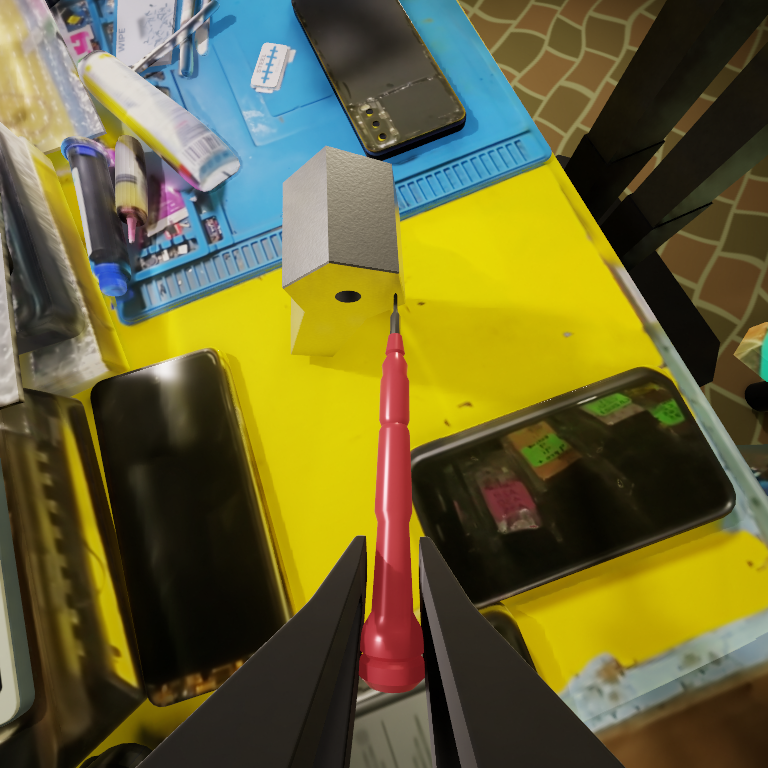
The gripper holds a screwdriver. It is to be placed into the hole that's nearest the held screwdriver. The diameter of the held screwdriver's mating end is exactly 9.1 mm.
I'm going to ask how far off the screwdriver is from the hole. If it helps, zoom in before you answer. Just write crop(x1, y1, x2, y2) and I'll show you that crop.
crop(310, 230, 500, 420)
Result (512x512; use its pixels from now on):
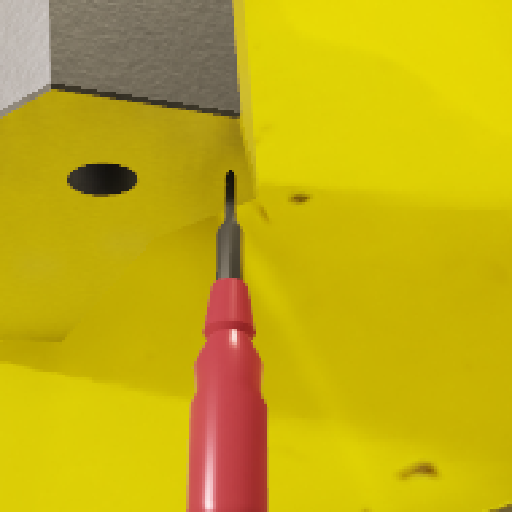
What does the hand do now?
Swing the screwdriver's tail end 4 degrees right and 12 degrees away from the camera, pivoting on its leading end. Shift the screwdriver 18.8 mm left and 4.9 mm away from the camera. Then guide it straight in.
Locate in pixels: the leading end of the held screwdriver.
x=230, y=168
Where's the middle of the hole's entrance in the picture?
x=102, y=180
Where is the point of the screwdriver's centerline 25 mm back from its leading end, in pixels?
x=229, y=320
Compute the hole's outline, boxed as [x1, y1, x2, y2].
[66, 163, 138, 195]
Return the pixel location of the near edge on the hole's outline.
x=99, y=163
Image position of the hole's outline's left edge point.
x=67, y=181
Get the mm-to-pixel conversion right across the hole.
6.7
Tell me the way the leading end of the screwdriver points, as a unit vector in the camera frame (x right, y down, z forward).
[0.02, -0.91, 0.41]
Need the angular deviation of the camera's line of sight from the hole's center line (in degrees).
63 degrees
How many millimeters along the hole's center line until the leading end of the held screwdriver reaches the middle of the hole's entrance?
1.5 mm
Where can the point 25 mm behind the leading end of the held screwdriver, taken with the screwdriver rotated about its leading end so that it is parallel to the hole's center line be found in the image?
x=242, y=334
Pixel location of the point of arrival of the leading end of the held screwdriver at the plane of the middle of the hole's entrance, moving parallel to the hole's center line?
x=230, y=158
